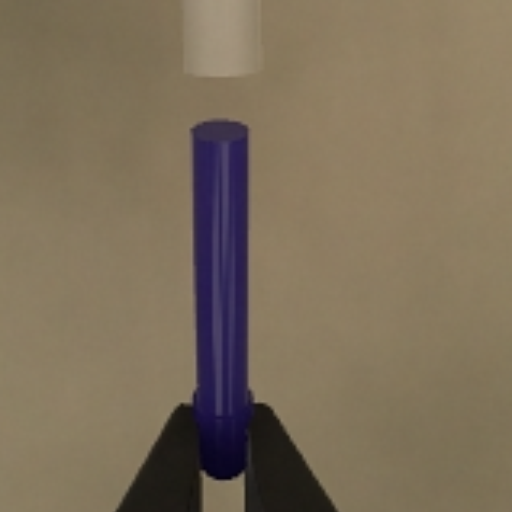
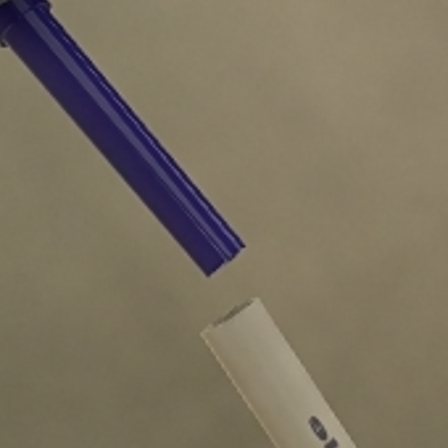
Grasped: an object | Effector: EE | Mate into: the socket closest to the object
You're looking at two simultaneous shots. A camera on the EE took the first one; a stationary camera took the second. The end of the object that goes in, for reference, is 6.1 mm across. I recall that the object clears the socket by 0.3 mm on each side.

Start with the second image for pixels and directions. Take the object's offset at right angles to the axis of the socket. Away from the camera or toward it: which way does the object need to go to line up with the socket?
away

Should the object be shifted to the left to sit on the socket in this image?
Yes

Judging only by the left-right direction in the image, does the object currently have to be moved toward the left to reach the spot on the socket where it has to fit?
Yes

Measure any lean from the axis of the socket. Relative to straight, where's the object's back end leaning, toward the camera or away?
It's leaning away from the camera.

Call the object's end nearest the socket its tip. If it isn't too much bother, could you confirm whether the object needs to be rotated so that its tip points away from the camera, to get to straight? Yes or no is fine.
Yes

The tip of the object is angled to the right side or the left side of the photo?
It is angled to the right side.

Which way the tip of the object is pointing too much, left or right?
It points too much to the right.

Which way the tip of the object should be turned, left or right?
It should be turned to the left.
